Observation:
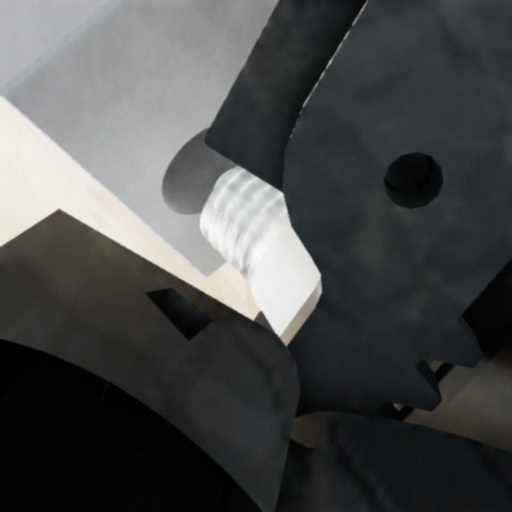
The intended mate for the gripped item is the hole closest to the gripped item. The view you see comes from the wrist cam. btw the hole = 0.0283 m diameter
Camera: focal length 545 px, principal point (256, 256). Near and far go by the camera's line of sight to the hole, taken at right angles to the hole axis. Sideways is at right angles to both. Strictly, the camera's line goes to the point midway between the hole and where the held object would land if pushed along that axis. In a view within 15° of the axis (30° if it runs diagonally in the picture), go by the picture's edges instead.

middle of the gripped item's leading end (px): (224, 180)
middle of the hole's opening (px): (214, 170)
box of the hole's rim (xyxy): [161, 119, 263, 214]
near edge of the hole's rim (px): (189, 140)
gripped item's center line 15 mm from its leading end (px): (264, 217)
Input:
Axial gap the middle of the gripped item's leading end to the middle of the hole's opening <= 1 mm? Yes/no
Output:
yes
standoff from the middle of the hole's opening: 0.10 cm
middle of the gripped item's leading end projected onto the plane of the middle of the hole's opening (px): (222, 178)
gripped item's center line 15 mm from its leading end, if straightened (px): (259, 222)
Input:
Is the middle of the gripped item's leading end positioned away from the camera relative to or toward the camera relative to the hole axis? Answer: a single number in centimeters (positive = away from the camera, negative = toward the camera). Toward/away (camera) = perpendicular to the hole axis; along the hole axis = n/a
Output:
0.47
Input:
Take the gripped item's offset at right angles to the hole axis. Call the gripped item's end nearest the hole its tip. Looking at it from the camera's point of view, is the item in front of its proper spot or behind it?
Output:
behind
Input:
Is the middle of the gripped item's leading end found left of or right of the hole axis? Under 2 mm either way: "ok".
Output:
ok
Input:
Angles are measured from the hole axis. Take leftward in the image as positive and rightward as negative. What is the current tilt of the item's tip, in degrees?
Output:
6°
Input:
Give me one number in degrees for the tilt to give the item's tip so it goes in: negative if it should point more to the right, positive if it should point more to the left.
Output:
-6°
